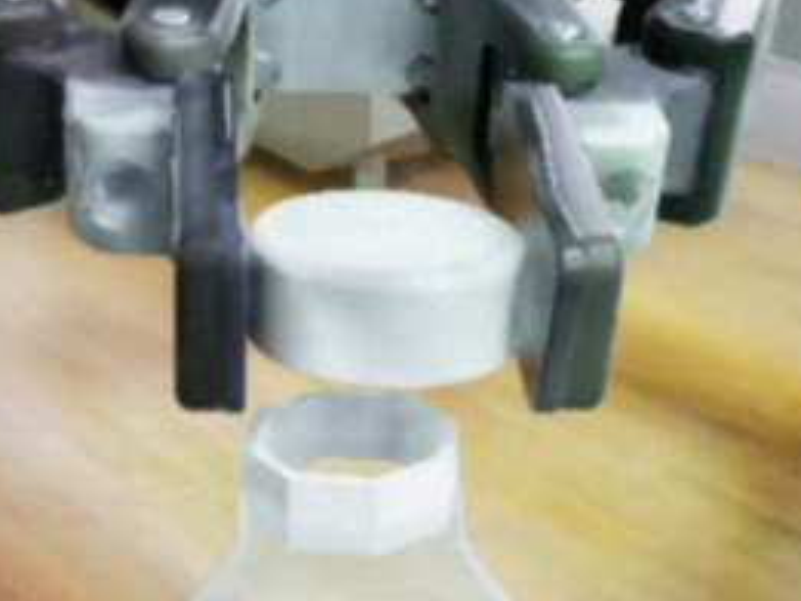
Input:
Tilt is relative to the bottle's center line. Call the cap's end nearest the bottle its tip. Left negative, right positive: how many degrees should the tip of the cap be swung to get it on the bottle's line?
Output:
3°

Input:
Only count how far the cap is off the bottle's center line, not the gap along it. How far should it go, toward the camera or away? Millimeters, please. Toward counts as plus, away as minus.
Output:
+2.7 mm

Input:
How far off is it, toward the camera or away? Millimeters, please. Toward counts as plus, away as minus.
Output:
-2.7 mm

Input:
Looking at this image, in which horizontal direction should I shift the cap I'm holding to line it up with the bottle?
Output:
To the left.

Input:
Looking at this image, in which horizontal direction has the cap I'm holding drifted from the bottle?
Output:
To the right.

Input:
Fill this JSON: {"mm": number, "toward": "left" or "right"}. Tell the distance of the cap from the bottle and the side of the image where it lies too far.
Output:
{"mm": 3.5, "toward": "right"}
